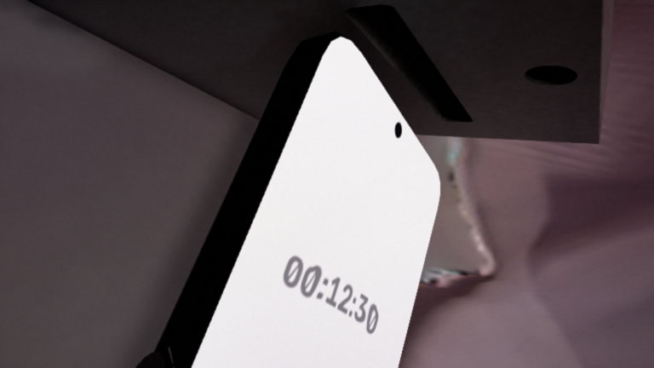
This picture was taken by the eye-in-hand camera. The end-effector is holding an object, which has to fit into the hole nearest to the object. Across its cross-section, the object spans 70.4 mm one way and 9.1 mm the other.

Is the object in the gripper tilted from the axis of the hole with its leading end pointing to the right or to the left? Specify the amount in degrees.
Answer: 6 degrees right
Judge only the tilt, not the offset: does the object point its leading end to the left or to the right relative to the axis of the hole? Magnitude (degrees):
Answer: 6 degrees right
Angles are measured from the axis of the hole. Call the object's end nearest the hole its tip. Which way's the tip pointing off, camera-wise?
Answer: Away from the camera.
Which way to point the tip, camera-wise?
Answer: Toward the camera.
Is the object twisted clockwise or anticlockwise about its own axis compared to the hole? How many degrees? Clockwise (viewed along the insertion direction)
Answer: 6 degrees anticlockwise
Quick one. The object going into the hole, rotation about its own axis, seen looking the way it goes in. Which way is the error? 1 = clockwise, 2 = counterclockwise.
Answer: 2
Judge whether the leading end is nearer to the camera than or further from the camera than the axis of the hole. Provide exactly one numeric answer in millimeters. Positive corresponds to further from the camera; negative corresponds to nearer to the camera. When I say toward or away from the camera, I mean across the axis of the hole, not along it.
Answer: -1
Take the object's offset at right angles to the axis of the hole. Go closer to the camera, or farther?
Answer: Farther.
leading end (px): (388, 112)
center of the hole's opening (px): (422, 78)
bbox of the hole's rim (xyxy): [341, 3, 474, 122]
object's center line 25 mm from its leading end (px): (361, 193)
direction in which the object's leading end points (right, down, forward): [0.32, -0.87, 0.38]
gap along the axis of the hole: 11 mm
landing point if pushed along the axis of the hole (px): (396, 73)
